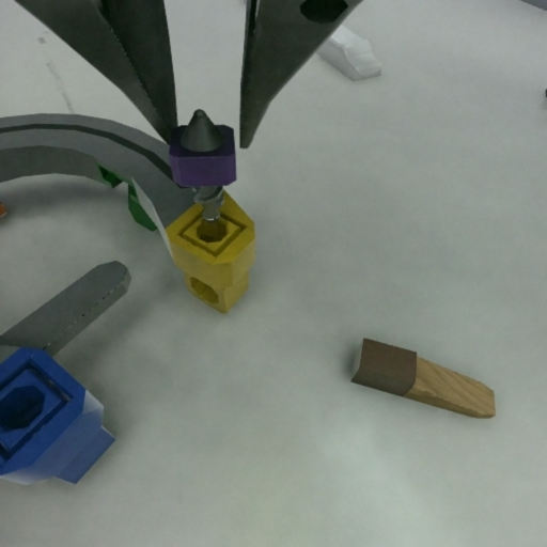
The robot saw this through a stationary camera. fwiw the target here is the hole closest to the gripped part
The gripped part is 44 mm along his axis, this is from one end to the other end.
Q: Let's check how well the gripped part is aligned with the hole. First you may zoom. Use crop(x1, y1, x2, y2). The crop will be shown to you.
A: crop(140, 160, 250, 270)
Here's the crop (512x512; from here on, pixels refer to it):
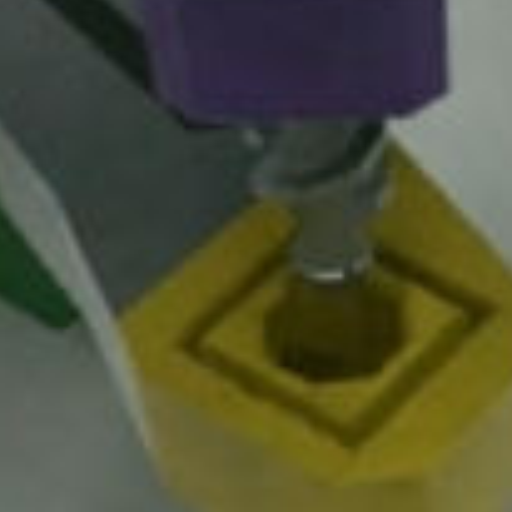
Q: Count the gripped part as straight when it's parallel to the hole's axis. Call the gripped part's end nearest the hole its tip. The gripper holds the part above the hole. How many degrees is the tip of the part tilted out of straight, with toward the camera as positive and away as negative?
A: +4.5°
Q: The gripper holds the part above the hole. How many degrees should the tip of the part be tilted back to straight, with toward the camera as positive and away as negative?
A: -4.5°
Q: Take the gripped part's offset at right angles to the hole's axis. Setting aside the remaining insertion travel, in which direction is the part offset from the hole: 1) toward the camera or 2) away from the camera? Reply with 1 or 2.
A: 2
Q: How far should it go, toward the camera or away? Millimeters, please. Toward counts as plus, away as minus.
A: +4.4 mm
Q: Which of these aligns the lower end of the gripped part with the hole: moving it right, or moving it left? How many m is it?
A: 0.0004 m left
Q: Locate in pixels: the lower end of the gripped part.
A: (333, 276)
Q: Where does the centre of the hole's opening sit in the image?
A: (333, 323)
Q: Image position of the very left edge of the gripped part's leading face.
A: (296, 279)
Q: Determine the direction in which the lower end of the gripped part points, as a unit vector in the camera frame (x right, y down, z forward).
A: [-0.04, 0.66, 0.75]
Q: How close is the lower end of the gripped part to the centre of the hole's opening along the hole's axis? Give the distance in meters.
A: 0.0012 m
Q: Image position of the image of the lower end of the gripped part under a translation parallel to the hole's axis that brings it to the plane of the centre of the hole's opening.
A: (334, 286)
